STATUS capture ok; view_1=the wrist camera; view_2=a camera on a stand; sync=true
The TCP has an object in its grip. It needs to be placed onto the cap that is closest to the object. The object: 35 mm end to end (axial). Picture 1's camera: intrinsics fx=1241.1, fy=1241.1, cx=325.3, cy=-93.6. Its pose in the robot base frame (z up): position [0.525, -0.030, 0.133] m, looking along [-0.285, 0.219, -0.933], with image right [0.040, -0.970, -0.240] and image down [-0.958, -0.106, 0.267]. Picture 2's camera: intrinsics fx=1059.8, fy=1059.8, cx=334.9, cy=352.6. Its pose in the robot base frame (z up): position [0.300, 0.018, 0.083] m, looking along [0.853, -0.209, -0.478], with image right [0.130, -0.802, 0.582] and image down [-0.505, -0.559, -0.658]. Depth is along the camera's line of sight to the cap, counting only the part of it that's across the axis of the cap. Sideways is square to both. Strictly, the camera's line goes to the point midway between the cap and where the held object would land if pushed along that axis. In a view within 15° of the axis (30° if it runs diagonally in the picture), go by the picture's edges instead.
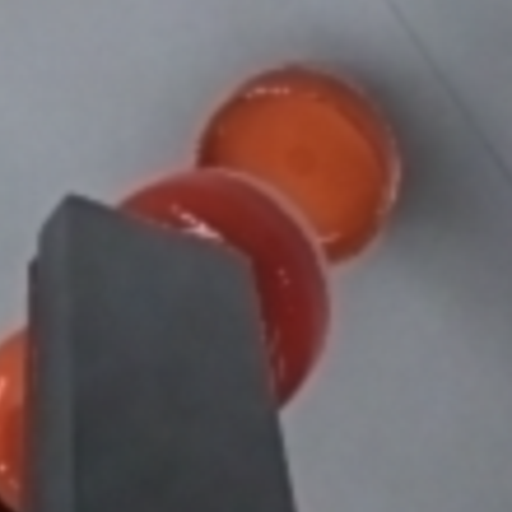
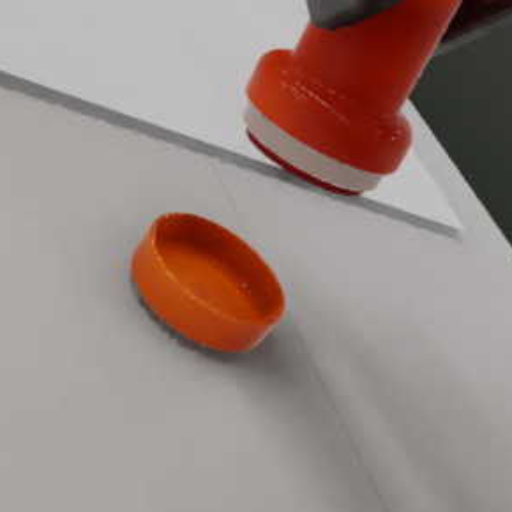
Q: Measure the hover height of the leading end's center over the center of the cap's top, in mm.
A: 23
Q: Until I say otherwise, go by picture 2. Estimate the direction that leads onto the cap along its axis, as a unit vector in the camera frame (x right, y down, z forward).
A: [-0.58, 0.66, 0.48]
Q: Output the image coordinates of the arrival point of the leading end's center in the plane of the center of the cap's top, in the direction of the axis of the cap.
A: [226, 263]
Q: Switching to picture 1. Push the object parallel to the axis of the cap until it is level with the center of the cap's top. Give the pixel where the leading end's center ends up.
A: [294, 168]
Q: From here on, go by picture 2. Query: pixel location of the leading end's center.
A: [305, 159]
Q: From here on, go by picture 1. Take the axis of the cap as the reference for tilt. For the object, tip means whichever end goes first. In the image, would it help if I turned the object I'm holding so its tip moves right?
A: No
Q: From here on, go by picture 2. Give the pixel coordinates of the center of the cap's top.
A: [220, 266]
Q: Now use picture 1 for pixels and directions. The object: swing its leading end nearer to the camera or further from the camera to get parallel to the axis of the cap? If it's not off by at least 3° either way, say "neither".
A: neither
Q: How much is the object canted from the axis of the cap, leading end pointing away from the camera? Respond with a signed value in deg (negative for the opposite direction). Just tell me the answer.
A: 2
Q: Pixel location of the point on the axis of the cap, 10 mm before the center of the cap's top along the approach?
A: [265, 223]
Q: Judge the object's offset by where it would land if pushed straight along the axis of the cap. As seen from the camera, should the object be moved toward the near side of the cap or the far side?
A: far
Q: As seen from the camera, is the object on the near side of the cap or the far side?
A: near
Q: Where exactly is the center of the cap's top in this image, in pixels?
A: [289, 182]
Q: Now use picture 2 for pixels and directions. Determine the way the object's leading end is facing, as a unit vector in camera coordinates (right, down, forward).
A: [-0.47, 0.78, 0.41]
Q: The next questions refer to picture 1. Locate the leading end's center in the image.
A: [237, 267]
